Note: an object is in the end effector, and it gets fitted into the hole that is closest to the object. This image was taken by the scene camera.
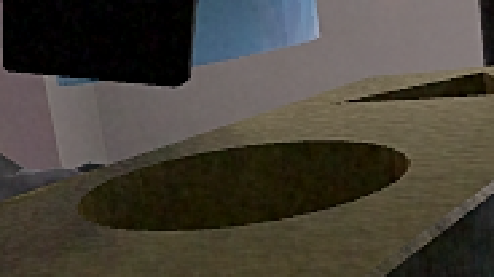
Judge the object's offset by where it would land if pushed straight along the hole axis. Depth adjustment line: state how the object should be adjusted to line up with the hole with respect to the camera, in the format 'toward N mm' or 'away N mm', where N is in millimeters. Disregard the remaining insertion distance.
toward 16 mm
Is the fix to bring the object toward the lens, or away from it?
Toward the lens, 16 mm.
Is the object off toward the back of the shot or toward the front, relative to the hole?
Toward the back
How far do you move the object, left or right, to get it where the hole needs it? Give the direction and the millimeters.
4 mm right
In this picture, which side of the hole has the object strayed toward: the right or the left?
It has strayed toward the left.
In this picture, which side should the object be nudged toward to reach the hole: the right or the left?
It should be nudged toward the right.
